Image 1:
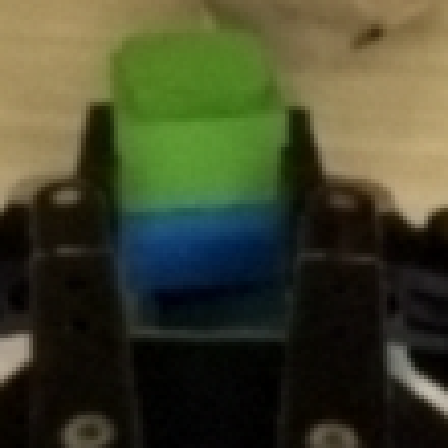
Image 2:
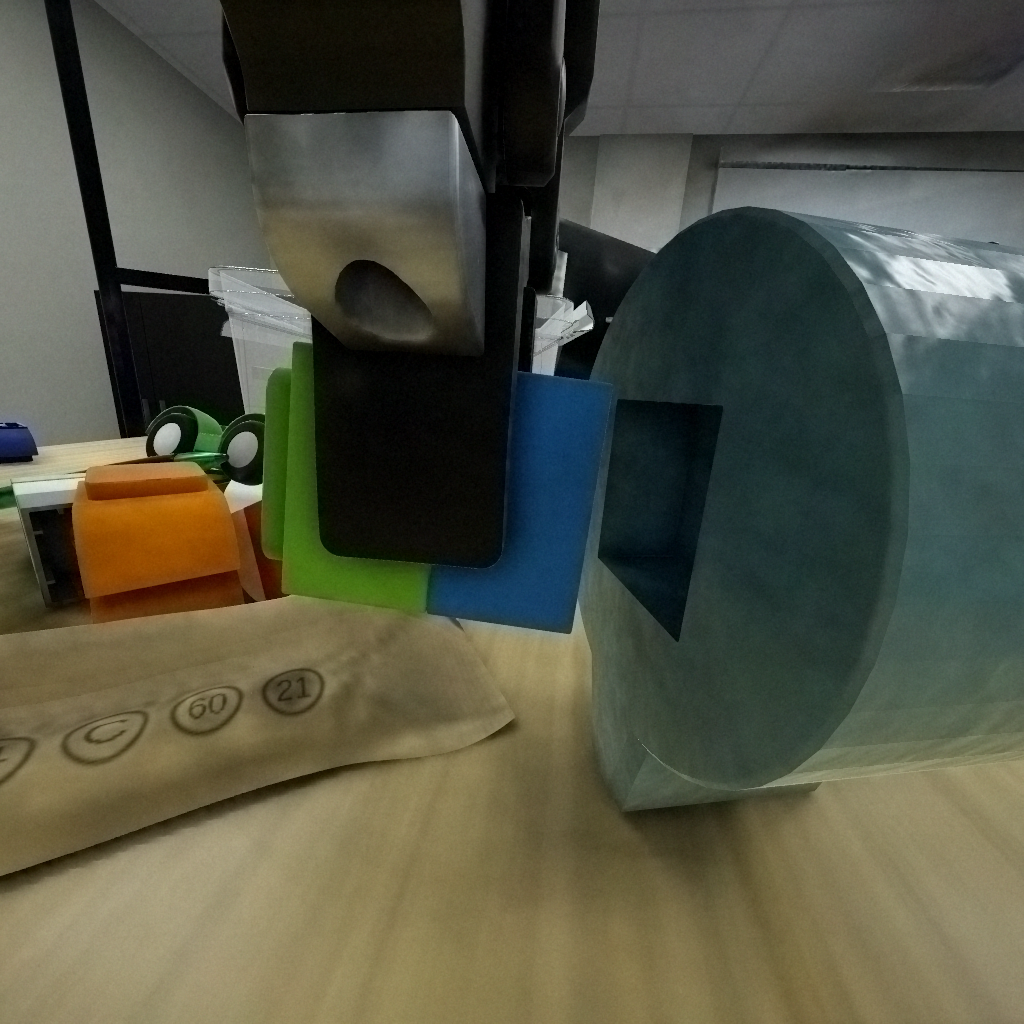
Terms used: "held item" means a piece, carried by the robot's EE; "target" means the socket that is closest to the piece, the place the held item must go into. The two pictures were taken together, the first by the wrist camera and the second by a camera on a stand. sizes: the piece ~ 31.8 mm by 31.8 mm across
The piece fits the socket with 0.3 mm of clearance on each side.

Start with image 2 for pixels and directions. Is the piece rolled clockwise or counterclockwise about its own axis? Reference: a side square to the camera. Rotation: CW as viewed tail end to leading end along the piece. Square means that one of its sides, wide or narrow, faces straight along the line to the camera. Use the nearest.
Clockwise
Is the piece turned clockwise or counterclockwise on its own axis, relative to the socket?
Counterclockwise
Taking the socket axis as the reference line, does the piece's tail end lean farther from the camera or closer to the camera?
Farther
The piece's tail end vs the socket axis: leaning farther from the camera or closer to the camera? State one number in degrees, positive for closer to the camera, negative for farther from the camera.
-11
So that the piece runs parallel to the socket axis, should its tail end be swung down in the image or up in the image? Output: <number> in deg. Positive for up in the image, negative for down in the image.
-7
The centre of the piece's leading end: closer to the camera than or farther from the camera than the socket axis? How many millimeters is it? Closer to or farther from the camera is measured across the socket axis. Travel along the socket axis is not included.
Closer, 0.6 mm
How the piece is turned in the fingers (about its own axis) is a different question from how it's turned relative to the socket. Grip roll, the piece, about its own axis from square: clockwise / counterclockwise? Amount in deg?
Counterclockwise, 7 degrees
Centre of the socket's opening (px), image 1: (209, 280)
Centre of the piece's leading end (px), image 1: (195, 239)
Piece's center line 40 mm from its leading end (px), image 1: (192, 72)
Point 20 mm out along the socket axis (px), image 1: (189, 204)
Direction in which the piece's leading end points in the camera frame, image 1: [0.01, 0.87, 0.49]
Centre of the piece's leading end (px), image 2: (577, 498)
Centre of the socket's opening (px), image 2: (643, 502)
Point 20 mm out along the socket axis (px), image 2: (524, 499)
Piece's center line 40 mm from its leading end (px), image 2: (330, 464)
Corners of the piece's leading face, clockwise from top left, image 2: (581, 405), (614, 383), (571, 636), (555, 565)
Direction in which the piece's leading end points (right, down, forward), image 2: [0.99, 0.14, -0.01]
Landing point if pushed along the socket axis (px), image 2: (644, 500)
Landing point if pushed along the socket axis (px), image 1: (207, 282)
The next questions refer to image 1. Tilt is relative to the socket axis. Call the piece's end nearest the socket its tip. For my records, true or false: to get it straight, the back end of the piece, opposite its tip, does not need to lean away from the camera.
False
